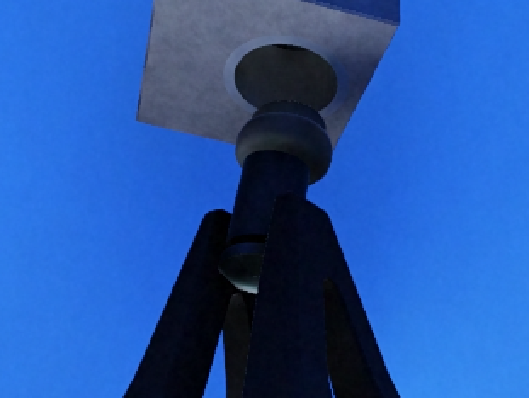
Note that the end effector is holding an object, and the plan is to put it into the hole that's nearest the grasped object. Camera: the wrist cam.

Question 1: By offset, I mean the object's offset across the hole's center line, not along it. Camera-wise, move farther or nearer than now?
Nearer
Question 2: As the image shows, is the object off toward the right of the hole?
Yes
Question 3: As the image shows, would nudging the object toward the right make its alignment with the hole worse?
Yes
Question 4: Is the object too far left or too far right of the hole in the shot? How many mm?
Right, 1 mm
